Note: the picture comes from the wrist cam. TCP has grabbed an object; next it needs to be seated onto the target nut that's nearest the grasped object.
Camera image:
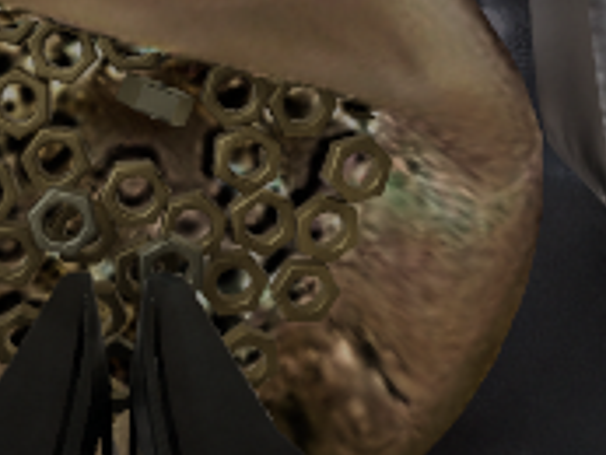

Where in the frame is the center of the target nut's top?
[92, 317]
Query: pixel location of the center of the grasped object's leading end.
[116, 370]
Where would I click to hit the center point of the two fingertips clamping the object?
[114, 321]
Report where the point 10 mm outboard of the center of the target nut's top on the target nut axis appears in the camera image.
[89, 345]
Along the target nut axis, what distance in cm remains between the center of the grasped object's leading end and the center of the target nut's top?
1.22 cm
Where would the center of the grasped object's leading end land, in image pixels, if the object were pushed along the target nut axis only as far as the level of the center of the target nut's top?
[117, 334]
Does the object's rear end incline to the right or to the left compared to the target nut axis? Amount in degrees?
Unclear from this view: probably between 10.0 degrees left and 18.0 degrees right. I'd look again from closer, or from another side.
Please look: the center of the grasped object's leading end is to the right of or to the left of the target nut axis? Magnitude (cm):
right, 0.32 cm
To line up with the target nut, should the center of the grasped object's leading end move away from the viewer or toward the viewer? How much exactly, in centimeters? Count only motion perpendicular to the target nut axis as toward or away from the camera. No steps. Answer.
toward, 0.21 cm
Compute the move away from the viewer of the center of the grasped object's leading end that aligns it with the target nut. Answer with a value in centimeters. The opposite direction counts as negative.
-0.21
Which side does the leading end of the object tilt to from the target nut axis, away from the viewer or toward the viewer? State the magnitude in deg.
Unclear from this view: somewhere between 0.0 degrees and 30.0 degrees away. I'd look again from closer, or from another side.
